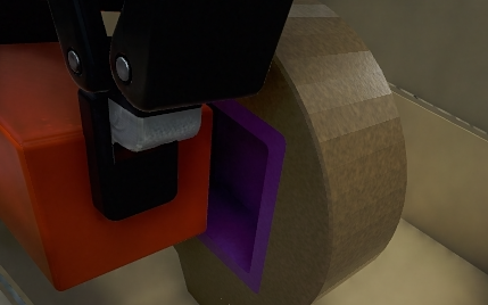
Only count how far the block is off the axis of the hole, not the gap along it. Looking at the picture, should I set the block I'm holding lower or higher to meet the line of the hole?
lower
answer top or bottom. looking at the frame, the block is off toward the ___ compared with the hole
top
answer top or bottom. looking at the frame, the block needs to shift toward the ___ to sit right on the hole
bottom
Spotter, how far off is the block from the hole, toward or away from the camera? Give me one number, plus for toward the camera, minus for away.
-15.4 mm
